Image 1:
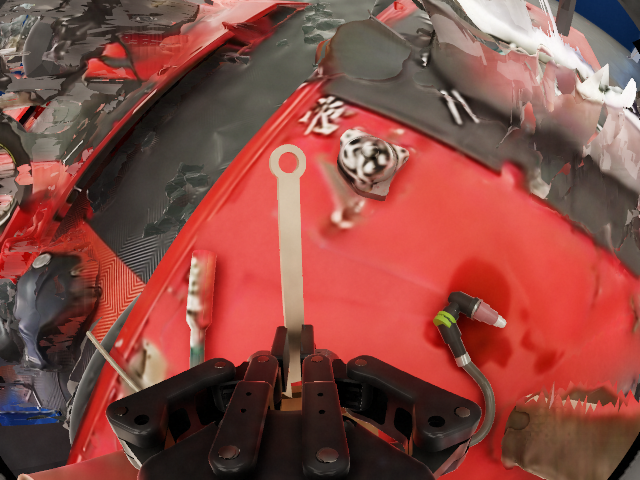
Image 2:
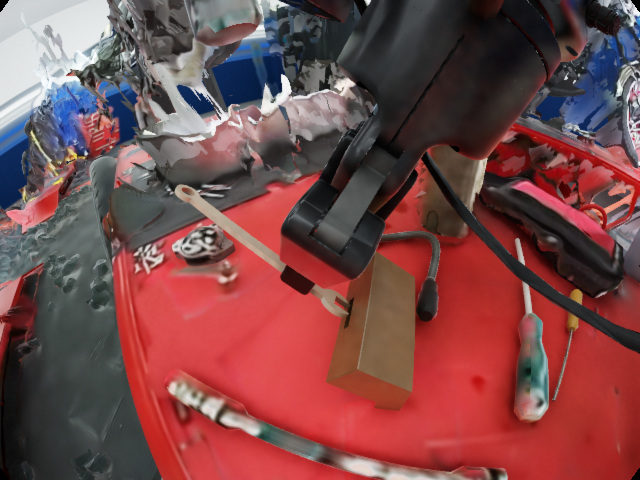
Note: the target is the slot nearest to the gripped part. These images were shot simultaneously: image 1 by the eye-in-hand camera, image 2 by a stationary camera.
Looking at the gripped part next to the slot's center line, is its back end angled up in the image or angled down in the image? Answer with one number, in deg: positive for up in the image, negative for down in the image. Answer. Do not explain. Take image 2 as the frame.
5
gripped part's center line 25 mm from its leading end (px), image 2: [319, 291]
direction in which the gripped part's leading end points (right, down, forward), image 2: [0.81, 0.58, 0.03]
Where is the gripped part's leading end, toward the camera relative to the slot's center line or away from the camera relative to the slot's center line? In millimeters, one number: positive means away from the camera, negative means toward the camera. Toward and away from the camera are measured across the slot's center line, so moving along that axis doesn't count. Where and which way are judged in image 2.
0.1
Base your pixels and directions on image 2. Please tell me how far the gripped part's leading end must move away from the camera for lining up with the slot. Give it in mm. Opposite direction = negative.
-0.1
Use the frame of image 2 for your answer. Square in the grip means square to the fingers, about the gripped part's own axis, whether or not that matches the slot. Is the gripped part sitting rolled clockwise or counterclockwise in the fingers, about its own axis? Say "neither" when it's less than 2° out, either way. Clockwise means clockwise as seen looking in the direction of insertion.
counterclockwise
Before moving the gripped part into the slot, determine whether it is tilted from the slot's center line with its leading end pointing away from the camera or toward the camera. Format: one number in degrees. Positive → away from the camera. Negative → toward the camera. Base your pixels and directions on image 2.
-7
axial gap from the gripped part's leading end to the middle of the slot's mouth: 1.1 mm
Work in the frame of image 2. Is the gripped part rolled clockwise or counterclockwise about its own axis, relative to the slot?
counterclockwise
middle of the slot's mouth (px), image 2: [349, 312]
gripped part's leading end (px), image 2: [348, 311]
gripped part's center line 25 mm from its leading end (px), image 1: [297, 364]
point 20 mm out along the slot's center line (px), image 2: [325, 299]
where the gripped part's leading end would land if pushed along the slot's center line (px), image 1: [299, 395]
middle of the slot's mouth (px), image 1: [298, 394]
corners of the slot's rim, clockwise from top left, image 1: [280, 394], [318, 389], [318, 395], [279, 399]
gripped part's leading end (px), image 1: [299, 394]
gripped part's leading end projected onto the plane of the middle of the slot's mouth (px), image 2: [349, 312]
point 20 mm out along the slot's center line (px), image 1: [292, 372]
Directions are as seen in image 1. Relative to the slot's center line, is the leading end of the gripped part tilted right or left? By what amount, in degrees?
8° left
